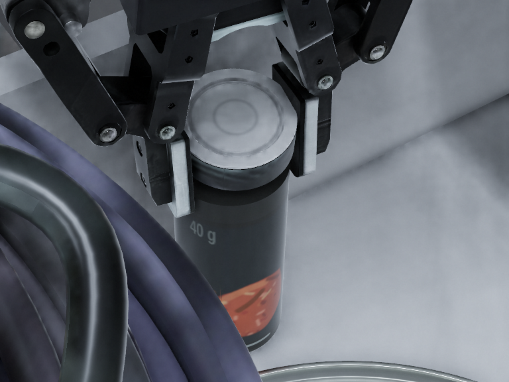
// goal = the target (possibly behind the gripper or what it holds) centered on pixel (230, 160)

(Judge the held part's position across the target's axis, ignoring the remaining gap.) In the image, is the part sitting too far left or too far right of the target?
Right
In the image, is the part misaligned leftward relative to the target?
No
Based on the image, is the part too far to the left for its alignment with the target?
No
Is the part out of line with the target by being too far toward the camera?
No
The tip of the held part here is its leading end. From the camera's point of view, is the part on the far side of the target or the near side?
The far side
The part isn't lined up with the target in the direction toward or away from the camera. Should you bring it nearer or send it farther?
Nearer
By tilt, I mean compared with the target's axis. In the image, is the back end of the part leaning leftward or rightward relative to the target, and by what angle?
Rightward, 2°
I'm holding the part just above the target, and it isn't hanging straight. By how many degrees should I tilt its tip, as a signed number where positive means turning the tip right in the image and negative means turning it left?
2°
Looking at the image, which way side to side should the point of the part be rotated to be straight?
Right
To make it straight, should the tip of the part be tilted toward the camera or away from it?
The tip should be tilted 8° toward the camera.
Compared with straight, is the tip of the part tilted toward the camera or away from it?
The tip is tilted 8° away from the camera.
